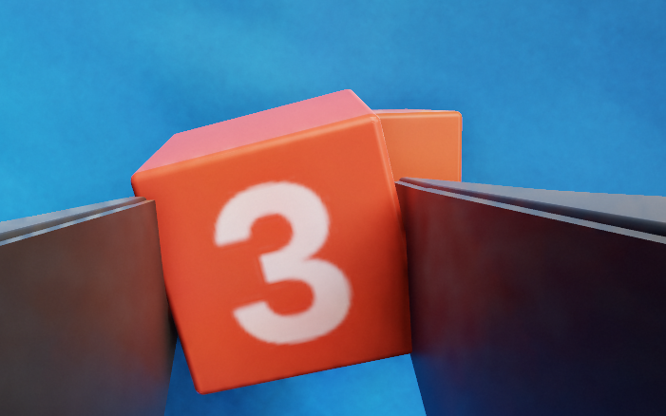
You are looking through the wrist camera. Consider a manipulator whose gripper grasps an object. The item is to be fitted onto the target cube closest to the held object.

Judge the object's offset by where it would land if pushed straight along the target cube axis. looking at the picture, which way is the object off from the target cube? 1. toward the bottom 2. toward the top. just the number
2
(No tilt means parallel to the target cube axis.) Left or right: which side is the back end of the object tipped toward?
Left
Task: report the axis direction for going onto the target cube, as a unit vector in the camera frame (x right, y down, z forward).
[-0.04, -0.11, 0.99]
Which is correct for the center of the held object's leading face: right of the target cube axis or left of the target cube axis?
Left
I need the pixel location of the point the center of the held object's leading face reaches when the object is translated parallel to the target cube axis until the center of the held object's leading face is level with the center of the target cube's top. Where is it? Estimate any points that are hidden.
[279, 194]
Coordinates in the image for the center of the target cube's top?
[377, 199]
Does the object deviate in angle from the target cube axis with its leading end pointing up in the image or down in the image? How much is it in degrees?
7° up
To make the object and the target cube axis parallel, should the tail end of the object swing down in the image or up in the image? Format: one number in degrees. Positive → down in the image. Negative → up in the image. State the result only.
-7
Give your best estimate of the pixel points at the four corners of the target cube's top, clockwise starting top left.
[289, 115], [464, 110], [462, 281], [292, 287]
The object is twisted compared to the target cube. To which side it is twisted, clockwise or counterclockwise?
Counterclockwise
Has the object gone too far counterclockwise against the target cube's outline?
Yes
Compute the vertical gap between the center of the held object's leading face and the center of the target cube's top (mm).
5
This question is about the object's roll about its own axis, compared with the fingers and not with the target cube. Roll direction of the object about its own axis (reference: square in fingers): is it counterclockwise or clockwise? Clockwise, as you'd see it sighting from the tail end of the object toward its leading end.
Counterclockwise
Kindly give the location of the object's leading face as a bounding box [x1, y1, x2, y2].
[170, 86, 393, 301]
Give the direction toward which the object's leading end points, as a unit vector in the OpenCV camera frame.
[0.09, -0.22, 0.97]
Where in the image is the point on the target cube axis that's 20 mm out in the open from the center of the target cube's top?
[415, 221]
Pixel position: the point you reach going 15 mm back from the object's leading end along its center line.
[282, 227]
